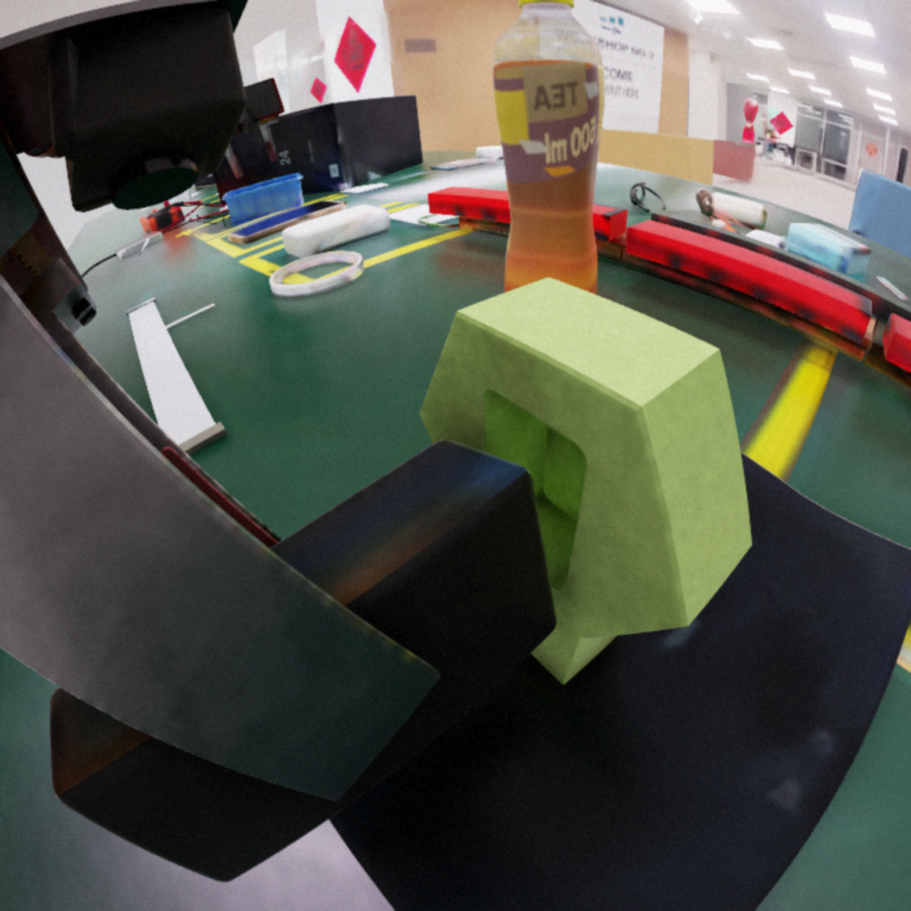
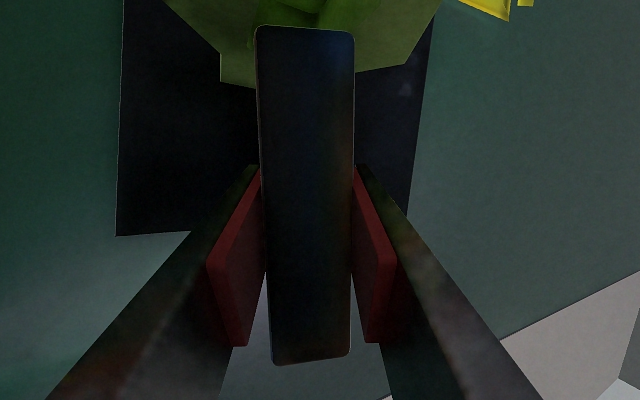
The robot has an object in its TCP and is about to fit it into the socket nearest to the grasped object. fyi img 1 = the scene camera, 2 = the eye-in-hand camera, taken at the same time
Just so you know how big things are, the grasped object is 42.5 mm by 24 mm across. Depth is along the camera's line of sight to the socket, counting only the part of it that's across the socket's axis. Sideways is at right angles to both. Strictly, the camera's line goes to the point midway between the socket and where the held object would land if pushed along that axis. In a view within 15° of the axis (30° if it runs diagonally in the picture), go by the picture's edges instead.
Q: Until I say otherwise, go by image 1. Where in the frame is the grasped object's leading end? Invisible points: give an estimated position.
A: (507, 535)
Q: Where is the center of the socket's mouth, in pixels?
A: (528, 501)
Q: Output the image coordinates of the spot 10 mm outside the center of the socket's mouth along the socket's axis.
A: (490, 527)
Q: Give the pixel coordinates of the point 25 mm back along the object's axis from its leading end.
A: (410, 613)
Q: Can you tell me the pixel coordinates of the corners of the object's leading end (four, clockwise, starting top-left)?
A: (445, 433), (535, 464), (562, 625), (488, 581)
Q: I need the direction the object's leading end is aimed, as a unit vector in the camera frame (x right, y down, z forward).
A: [0.74, -0.49, 0.47]
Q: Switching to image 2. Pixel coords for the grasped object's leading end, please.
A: (299, 61)
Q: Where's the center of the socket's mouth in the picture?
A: (300, 29)
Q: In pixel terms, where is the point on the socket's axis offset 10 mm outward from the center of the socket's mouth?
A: (298, 66)
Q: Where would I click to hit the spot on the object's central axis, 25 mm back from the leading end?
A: (301, 144)
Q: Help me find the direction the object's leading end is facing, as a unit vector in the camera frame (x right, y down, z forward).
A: [-0.01, -0.98, -0.17]
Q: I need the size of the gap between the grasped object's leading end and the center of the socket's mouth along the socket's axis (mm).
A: 7.0
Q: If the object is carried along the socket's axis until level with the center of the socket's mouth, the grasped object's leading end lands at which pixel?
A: (301, 37)
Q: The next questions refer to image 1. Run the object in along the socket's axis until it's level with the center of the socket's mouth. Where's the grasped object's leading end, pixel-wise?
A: (532, 517)
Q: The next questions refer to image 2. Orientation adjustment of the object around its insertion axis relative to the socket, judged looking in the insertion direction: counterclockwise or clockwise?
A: clockwise
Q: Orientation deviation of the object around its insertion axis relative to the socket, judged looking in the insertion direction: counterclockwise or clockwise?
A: counterclockwise
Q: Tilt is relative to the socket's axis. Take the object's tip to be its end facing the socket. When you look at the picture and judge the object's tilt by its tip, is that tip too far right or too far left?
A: The tip is too far left.
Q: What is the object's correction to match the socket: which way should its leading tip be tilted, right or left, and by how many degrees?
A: Right, 5 degrees
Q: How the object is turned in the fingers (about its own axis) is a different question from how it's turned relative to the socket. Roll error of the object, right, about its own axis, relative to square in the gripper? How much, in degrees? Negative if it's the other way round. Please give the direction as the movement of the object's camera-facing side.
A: 8
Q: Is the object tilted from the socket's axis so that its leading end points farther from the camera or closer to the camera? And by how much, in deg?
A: 1° closer
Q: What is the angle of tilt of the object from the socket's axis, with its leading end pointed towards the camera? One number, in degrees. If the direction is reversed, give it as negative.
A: 1
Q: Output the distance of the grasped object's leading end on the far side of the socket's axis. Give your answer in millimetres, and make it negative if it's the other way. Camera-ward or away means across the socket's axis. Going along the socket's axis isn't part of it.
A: 4.1
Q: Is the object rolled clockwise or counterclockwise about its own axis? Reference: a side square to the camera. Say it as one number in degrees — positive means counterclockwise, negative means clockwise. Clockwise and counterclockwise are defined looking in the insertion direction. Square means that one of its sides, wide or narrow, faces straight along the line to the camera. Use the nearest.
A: -5
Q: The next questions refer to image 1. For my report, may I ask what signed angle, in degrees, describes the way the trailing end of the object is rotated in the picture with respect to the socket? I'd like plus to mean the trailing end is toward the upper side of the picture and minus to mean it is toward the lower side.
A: -4°
